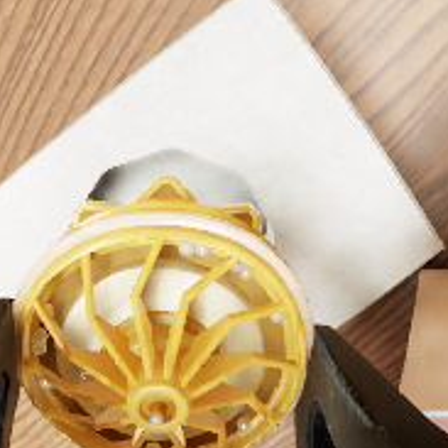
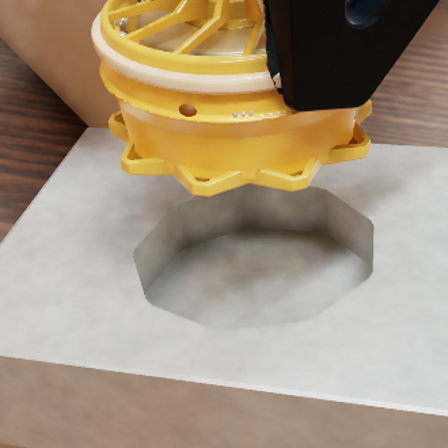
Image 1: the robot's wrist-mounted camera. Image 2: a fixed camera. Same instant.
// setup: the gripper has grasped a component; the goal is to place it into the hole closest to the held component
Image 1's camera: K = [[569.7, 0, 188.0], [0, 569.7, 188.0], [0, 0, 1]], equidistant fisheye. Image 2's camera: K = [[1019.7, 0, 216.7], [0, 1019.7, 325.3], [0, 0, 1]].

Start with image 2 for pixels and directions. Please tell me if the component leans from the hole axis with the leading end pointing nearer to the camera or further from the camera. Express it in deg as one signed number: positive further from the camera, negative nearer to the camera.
-1
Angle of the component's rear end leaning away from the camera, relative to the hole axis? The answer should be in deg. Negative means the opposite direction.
1
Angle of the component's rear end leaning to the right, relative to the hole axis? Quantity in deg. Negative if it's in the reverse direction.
4
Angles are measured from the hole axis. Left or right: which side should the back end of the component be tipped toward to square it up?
Left
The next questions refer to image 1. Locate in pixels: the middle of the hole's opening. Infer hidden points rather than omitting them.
[170, 251]
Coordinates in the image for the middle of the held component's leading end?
[164, 297]
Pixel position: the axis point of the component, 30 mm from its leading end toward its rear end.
[156, 385]
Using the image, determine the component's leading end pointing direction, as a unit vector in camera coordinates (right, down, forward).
[0.01, -0.28, 0.96]
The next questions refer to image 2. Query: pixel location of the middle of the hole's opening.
[254, 249]
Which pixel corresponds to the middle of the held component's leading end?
[241, 130]
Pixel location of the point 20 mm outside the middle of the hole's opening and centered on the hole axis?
[244, 168]
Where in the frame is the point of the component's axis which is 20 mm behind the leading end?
[237, 30]
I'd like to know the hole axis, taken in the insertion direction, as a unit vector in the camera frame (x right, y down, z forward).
[0.12, 0.75, 0.65]
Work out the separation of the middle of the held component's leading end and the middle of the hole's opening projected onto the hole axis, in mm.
29 mm
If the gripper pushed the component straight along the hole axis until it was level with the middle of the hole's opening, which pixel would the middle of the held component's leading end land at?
[255, 250]
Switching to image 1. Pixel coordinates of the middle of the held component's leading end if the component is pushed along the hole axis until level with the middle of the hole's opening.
[168, 252]
